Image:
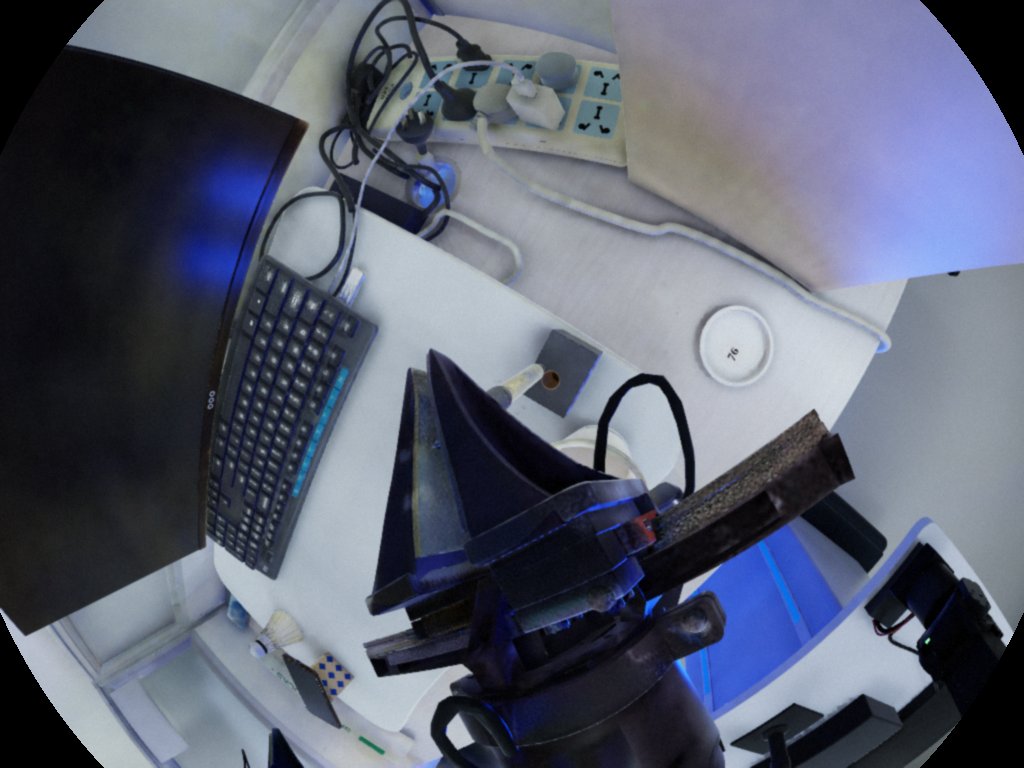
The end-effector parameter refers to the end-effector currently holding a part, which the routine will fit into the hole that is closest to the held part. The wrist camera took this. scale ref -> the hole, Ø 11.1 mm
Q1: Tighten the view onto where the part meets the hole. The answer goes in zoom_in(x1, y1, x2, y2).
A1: zoom_in(490, 320, 590, 420)
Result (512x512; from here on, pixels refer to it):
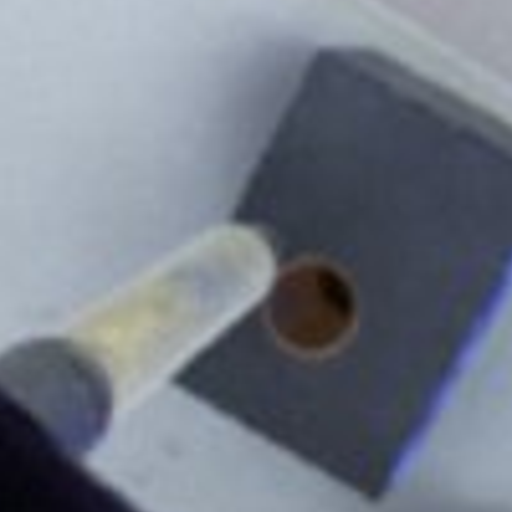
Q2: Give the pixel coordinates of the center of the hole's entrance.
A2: (310, 307)
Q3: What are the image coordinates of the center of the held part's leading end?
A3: (254, 250)
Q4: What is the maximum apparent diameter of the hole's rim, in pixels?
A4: 90 px
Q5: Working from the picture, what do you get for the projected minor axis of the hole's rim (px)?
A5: 87 px
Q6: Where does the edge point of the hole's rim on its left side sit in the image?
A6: (266, 305)
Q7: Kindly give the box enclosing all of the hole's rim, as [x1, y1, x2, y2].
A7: [267, 262, 354, 351]
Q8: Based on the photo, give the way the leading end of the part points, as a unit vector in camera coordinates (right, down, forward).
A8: [0.28, -0.19, 0.94]
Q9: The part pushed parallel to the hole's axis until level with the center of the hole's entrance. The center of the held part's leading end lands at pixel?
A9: (270, 243)
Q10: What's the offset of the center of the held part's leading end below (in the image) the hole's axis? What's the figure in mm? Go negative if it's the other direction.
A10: -8
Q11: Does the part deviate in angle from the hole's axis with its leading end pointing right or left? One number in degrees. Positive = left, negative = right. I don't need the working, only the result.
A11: 1
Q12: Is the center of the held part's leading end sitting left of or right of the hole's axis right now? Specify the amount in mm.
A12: Left, 5 mm
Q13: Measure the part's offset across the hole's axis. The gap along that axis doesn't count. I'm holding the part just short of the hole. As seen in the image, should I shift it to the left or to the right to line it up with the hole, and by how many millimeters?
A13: To the right, 5 mm
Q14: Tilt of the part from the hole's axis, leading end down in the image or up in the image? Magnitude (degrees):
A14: Up, 3°
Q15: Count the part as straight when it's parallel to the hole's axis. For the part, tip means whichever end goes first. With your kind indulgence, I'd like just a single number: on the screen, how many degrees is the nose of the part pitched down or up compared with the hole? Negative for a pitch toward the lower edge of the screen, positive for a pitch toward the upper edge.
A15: +3°
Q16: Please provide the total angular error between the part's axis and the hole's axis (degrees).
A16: 3°
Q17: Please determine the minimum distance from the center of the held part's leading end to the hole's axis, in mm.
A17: 9 mm
